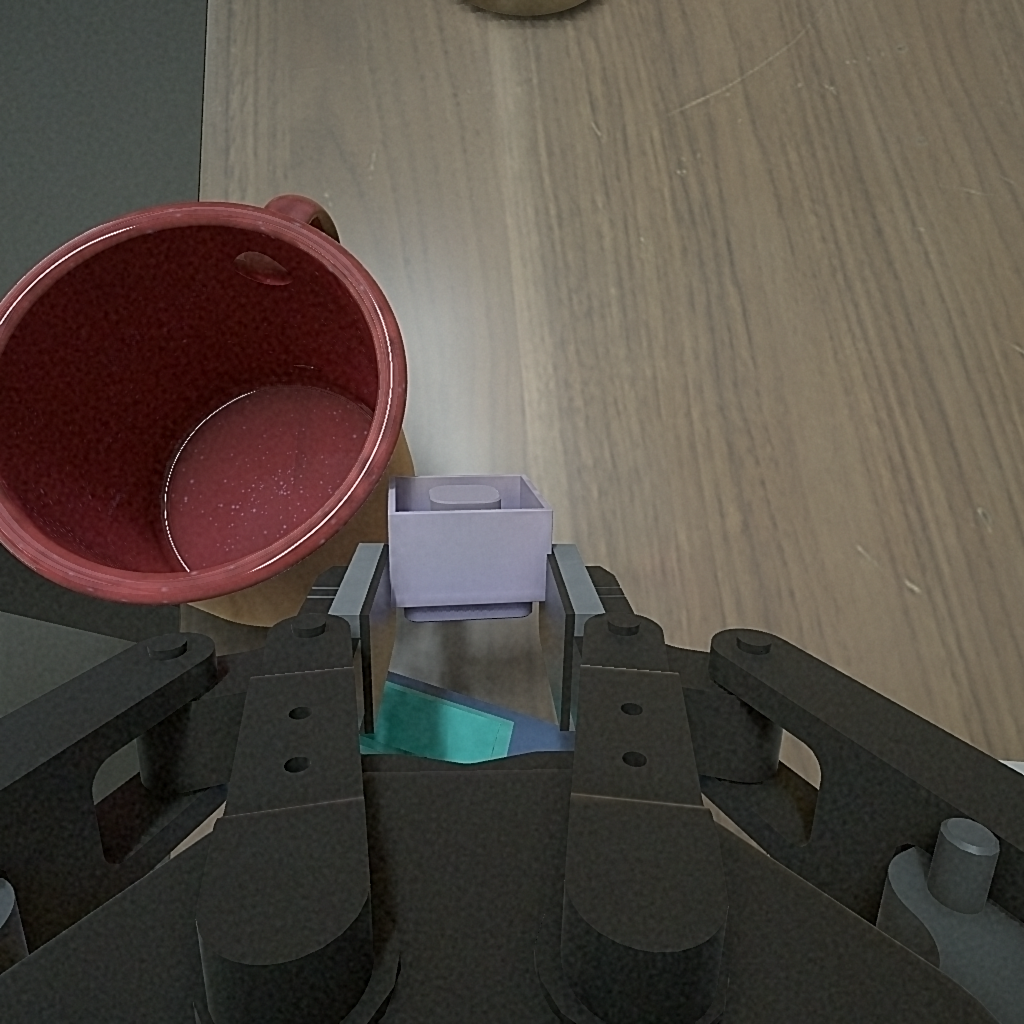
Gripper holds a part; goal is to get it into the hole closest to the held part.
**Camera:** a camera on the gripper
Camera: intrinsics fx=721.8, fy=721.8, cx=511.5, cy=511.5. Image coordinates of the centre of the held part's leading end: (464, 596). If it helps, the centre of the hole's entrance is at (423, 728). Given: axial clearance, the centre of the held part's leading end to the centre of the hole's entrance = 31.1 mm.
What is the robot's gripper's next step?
Tilt the part's tail end 15° to the right and 9° further from the camera, pivoting on its leading end. Twist it 16° clockwise, as seen from its tail end. Shift the part 0.5 mm to the left and 2.2 mm nearer to the camera. Then push it straight in.
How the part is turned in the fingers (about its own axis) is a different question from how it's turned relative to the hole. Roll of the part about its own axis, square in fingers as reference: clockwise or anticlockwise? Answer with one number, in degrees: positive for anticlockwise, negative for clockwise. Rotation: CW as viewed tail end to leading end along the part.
6
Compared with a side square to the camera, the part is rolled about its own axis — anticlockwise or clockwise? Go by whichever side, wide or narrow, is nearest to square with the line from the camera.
Anticlockwise
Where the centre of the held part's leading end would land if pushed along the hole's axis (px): (426, 725)
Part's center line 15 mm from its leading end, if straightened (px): (483, 531)
